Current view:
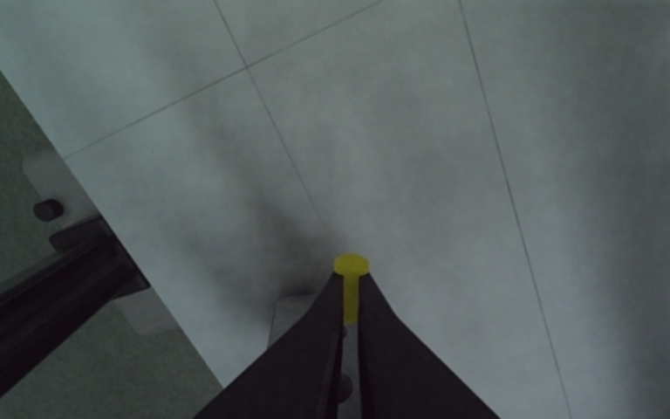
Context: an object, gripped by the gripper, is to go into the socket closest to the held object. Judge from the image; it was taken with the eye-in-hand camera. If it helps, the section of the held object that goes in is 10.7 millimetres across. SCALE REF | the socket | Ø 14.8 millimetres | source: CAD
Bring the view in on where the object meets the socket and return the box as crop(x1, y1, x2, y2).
crop(250, 209, 460, 419)
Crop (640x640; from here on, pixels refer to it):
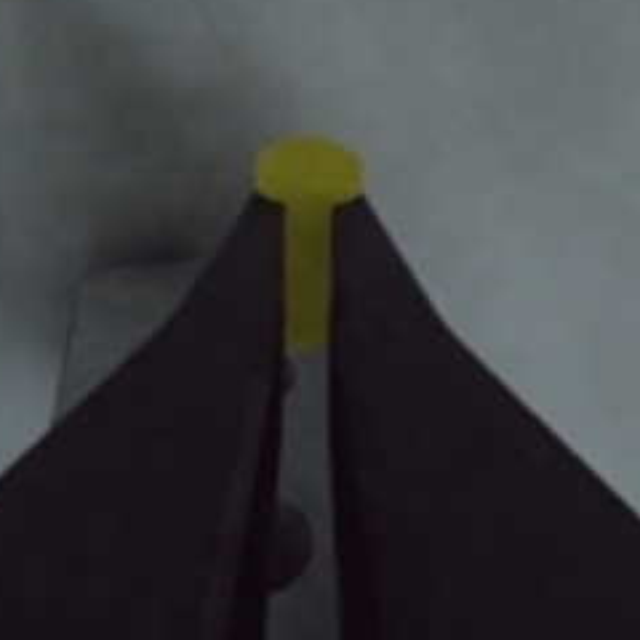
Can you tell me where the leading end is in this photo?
[298, 340]
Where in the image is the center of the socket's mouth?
[255, 542]
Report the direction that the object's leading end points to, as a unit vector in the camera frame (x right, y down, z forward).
[-0.04, 0.92, 0.39]
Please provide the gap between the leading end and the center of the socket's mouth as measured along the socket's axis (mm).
29.2
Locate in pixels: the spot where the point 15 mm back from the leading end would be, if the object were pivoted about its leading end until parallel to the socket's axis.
[289, 230]
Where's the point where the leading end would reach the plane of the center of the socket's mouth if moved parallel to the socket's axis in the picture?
[313, 530]
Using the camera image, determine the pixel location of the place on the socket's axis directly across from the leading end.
[236, 352]
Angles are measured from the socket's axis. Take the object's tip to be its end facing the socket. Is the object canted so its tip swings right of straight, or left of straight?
Left
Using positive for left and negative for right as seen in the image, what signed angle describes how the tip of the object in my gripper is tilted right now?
6°
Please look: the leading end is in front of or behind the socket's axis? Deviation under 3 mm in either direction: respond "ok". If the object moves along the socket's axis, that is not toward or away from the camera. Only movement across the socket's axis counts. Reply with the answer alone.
ok
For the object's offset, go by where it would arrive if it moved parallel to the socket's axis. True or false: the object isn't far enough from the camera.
False
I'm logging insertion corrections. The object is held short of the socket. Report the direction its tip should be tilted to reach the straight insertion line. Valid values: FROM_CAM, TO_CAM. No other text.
TO_CAM
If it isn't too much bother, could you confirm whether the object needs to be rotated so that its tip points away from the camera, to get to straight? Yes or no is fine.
No
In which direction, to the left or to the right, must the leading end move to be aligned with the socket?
Left
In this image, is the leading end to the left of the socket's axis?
No
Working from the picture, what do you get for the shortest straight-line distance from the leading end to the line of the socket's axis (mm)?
7.3
